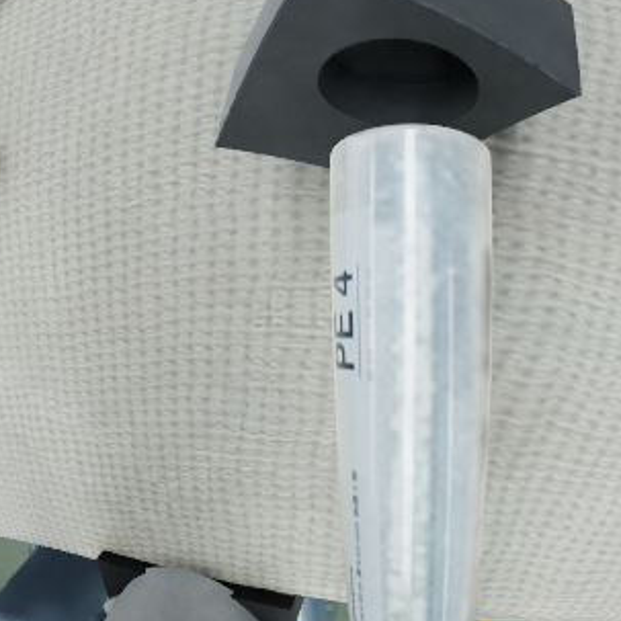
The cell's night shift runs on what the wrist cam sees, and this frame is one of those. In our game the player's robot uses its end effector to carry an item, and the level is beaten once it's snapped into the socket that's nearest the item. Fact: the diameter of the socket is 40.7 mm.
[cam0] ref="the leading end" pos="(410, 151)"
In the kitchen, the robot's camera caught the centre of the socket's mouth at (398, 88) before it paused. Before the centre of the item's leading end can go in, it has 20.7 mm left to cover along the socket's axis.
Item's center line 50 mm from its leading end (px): (412, 348)
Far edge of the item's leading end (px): (405, 174)
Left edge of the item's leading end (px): (330, 153)
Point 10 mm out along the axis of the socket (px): (394, 116)
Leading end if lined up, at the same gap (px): (391, 150)
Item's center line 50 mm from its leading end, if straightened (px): (392, 347)

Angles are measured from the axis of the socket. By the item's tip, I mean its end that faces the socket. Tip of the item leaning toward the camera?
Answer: Yes

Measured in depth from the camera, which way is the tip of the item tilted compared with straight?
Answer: Toward the camera

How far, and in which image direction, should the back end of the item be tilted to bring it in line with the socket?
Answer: 6° to the left

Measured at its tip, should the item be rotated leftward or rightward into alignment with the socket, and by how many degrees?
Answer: Rightward, 6°

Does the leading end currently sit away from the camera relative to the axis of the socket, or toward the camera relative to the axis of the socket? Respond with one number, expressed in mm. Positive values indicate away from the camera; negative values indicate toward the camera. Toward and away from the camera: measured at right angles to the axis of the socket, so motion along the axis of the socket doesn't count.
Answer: -0.4
